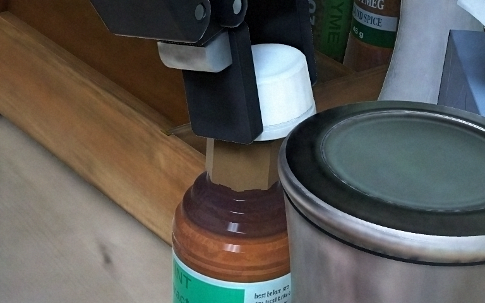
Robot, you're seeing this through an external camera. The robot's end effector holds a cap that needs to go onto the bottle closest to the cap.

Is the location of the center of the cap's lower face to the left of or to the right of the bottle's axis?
Right
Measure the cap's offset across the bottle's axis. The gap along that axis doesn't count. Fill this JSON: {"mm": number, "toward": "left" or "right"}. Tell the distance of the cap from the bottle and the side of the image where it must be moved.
{"mm": 6, "toward": "left"}
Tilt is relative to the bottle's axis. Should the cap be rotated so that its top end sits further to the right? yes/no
yes
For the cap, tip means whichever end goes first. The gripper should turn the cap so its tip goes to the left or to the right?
So the tip goes to the left.
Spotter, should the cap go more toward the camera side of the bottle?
No
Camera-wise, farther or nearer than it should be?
Nearer
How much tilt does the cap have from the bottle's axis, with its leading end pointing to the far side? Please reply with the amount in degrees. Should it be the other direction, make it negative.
+1
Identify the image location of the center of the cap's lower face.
(267, 117)
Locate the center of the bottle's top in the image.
(247, 127)
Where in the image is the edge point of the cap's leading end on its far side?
(268, 96)
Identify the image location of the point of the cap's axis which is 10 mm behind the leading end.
(263, 88)
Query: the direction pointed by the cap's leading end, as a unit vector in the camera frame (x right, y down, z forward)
[0.13, 0.87, 0.47]
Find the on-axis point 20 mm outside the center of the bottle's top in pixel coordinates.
(251, 68)
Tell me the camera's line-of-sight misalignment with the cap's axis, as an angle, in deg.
63°
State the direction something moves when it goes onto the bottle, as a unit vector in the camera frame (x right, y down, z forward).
[-0.06, 0.88, 0.47]
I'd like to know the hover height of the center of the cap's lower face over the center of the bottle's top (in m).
0.005 m
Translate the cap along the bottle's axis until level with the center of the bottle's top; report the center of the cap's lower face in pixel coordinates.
(266, 132)
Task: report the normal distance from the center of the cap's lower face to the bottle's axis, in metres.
0.007 m
